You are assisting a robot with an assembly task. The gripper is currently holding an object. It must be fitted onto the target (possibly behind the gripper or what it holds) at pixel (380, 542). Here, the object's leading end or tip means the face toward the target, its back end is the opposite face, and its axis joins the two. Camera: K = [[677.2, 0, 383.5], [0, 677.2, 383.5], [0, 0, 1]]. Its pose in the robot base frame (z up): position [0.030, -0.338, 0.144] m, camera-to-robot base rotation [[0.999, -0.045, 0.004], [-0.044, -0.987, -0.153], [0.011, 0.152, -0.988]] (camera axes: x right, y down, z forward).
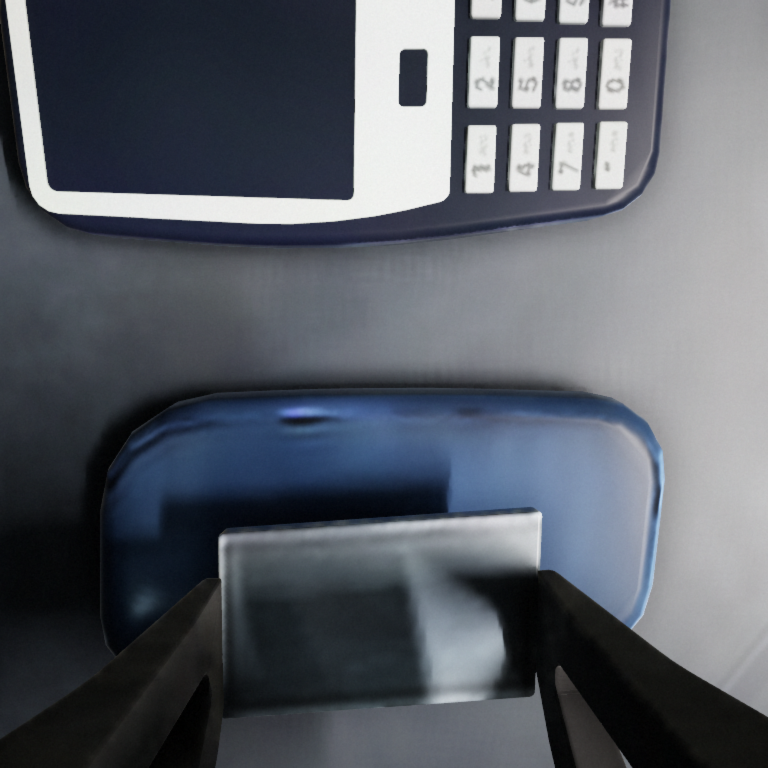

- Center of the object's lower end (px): (382, 604)
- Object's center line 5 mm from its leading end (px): (382, 614)
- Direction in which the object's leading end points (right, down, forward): [-0.03, 0.02, 1.00]
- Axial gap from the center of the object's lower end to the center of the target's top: 20.1 mm
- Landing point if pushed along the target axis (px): (381, 556)

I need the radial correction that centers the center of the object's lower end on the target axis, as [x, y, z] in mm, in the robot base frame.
[-0.1, 2.9, 0.0]

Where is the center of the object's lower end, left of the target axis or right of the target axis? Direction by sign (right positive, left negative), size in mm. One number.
0.2

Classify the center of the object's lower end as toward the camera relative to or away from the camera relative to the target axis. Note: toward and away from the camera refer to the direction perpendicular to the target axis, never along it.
Away

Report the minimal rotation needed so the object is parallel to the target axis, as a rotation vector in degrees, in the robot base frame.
[10, -1, 0]

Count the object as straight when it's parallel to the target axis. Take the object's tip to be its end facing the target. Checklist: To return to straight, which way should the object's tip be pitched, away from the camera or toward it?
The tip should be pitched 10° toward the camera.

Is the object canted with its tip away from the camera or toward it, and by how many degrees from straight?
Tip away from the camera, 10°

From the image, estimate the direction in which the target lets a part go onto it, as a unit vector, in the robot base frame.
[0.00, 0.00, -1.00]
